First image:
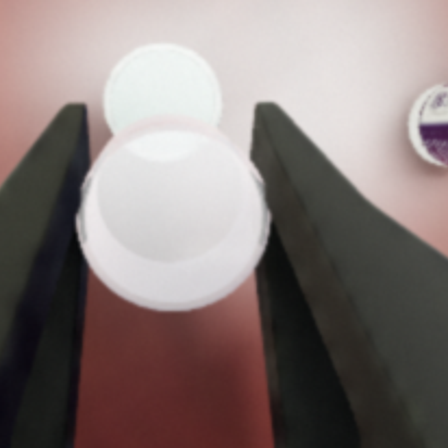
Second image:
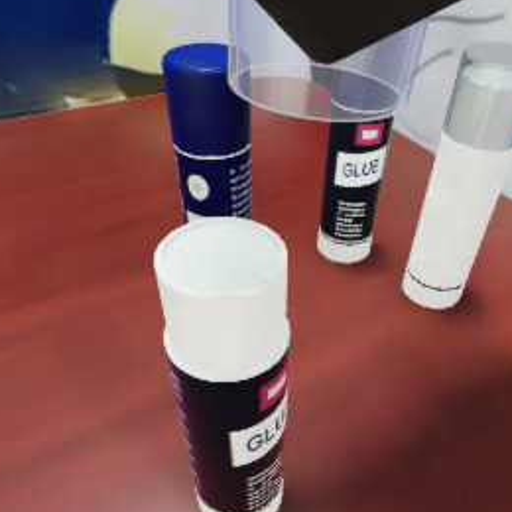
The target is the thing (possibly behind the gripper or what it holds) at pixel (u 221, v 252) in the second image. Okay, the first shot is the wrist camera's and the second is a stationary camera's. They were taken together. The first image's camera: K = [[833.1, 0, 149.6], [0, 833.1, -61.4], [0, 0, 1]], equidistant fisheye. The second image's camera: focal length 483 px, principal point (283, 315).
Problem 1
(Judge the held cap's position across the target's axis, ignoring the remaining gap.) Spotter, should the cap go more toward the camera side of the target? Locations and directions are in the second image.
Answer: Yes
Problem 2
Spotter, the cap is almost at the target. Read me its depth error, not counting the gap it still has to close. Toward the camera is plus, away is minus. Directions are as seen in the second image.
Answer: -4.5 mm
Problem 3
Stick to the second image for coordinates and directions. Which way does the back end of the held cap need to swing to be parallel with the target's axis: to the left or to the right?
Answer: left
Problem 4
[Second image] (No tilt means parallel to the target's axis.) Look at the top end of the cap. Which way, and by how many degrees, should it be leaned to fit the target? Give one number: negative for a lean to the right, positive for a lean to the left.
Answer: +4°
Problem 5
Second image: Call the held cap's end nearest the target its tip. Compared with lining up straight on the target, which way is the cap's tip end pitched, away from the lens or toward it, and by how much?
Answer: Toward the lens, 3°
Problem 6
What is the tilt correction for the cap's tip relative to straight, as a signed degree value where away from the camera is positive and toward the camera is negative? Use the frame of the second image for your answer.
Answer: +3°
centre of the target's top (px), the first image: (162, 101)
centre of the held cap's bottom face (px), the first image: (169, 192)
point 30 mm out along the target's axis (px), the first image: (158, 95)
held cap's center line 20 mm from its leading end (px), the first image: (173, 214)
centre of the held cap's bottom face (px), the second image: (317, 88)
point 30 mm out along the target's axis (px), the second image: (206, 60)
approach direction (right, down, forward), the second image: [-0.03, 0.71, 0.70]
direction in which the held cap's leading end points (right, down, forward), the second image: [-0.09, 0.74, 0.66]
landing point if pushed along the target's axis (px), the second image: (307, 237)
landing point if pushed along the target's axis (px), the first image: (171, 182)
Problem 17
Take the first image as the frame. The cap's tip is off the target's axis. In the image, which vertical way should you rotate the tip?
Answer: Down
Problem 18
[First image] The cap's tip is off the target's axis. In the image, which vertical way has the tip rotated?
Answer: Up
